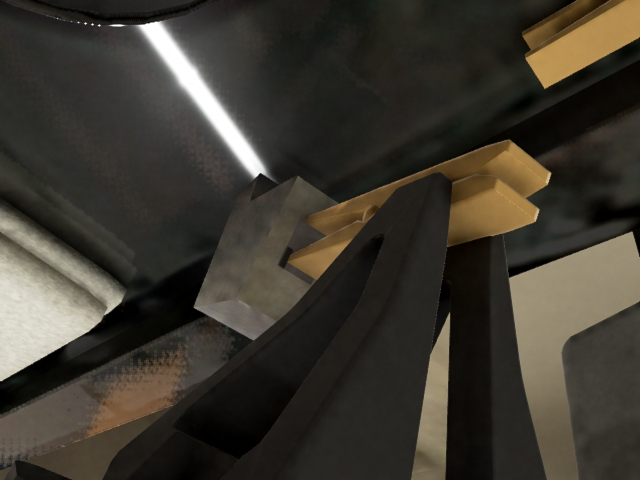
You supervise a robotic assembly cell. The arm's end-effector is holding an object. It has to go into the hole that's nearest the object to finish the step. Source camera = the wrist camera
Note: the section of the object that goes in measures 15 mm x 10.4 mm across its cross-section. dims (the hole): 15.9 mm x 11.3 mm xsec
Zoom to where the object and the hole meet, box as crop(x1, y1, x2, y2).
crop(240, 180, 390, 330)
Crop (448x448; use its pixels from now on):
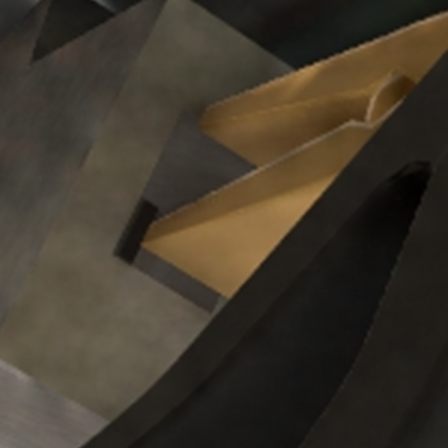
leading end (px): (219, 203)
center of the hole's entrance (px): (197, 210)
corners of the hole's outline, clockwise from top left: (183, 107), (278, 169), (211, 314), (112, 254)
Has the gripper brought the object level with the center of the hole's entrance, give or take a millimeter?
yes
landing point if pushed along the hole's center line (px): (217, 204)
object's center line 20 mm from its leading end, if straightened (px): (326, 170)
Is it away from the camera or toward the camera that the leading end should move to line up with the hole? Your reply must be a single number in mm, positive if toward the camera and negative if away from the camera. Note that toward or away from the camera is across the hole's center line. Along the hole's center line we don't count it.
2
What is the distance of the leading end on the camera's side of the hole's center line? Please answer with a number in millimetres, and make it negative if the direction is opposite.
-2
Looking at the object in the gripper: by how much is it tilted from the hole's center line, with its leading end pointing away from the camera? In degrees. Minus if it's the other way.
0
